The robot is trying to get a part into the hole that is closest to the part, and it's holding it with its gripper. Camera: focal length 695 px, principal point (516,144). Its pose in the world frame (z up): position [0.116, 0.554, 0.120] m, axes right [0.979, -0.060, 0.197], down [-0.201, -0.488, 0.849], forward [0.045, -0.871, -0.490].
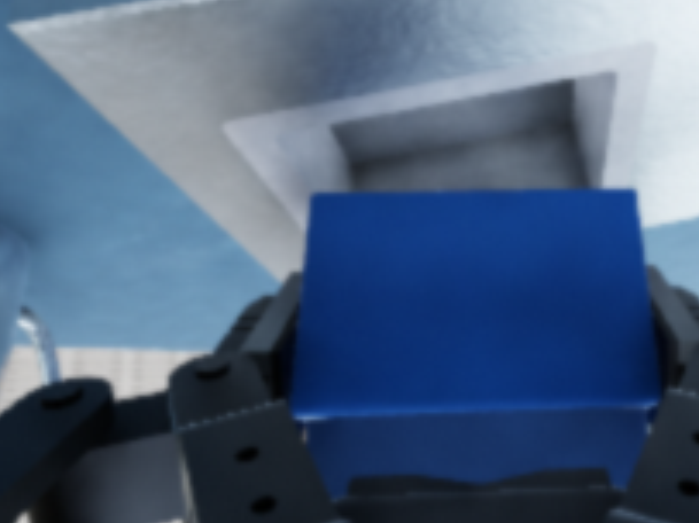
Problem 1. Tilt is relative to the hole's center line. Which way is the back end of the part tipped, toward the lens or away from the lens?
Away from the lens
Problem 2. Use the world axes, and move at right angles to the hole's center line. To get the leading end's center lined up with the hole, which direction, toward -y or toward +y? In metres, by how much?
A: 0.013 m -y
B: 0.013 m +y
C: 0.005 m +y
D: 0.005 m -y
B
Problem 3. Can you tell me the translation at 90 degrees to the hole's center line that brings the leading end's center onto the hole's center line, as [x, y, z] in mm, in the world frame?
[1.0, 13.3, 0.0]
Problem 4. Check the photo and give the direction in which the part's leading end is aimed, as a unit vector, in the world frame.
[0.16, 0.07, -0.98]
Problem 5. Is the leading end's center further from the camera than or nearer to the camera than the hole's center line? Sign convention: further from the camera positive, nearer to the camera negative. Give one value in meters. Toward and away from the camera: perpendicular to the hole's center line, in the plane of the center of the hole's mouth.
0.013
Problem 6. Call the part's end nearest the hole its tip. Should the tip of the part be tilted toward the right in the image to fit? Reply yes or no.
no
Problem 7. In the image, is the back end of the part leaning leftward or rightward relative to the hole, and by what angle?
Leftward, 9.2°
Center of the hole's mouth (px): (466,180)
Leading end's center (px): (475,240)
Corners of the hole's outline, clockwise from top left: (271,135), (618,68), (598,210), (358,259)
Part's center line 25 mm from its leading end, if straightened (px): (495,347)
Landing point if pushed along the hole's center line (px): (469,205)
